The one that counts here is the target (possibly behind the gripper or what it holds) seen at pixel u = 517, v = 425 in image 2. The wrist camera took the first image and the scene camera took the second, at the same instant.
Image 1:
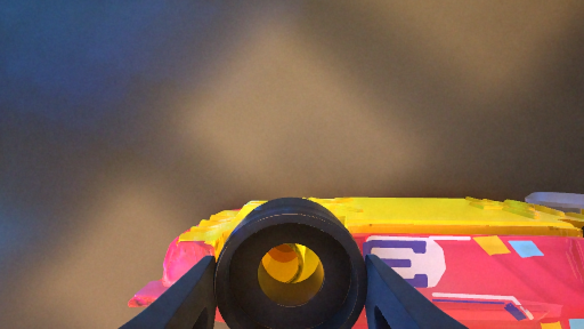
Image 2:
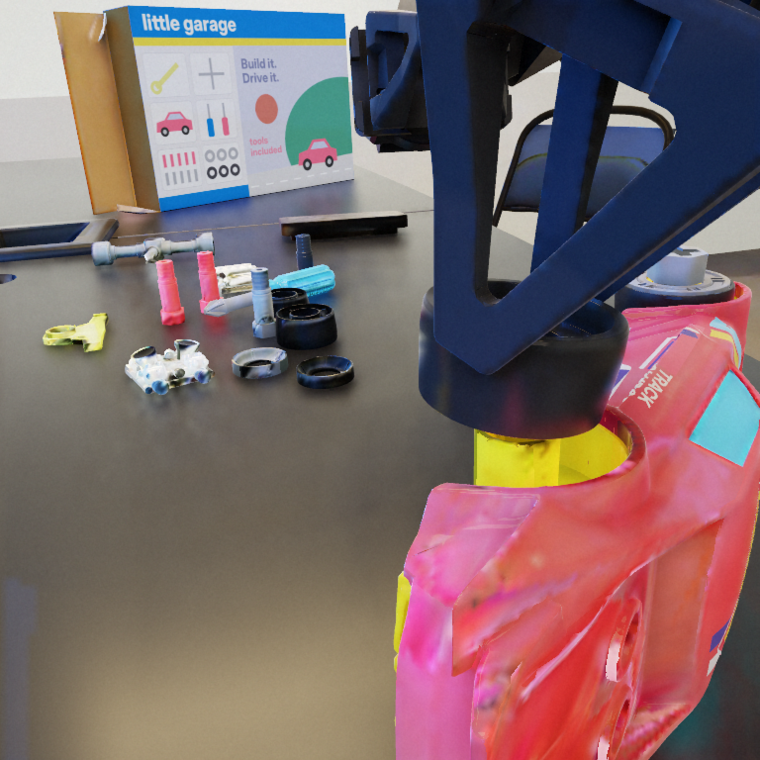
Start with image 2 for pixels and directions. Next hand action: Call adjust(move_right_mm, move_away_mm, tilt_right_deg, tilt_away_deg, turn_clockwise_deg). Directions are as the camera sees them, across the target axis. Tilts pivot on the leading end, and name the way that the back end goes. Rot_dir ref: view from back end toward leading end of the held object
adjust(2.2, -6.7, -8, -1, 0)
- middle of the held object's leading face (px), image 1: (290,255)
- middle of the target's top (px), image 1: (277,263)
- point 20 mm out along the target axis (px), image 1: (271,284)
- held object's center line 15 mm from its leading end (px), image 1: (290,274)
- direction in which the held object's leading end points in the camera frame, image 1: [-0.01, -0.15, 0.99]
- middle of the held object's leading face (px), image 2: (508,396)
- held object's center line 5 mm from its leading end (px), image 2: (512,377)
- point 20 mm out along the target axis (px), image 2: (519,345)
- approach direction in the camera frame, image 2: [0.05, 0.92, 0.38]
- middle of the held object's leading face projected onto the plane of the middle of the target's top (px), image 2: (508,412)
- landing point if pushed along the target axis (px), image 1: (291,251)
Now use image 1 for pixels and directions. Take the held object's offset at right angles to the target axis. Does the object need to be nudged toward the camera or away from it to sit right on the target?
Away from it
